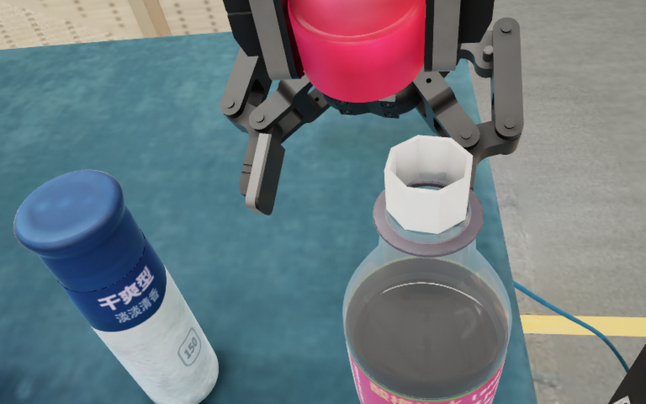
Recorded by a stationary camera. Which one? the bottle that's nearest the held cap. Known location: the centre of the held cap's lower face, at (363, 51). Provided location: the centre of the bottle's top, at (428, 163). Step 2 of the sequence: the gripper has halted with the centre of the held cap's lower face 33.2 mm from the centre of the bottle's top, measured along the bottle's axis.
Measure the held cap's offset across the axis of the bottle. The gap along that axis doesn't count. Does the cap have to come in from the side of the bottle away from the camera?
Yes
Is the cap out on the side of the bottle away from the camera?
Yes
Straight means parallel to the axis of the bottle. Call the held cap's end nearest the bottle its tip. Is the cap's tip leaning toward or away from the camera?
It's leaning away from the camera.
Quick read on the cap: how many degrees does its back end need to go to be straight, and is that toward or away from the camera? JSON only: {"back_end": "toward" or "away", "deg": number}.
{"back_end": "away", "deg": 17}
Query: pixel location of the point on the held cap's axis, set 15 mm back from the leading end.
(357, 3)
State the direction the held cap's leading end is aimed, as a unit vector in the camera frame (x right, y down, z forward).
[0.15, 0.44, 0.89]
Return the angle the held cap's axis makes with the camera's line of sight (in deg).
42 degrees
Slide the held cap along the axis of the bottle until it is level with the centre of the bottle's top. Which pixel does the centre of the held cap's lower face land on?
(371, 155)
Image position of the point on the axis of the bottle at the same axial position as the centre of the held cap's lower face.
(431, 56)
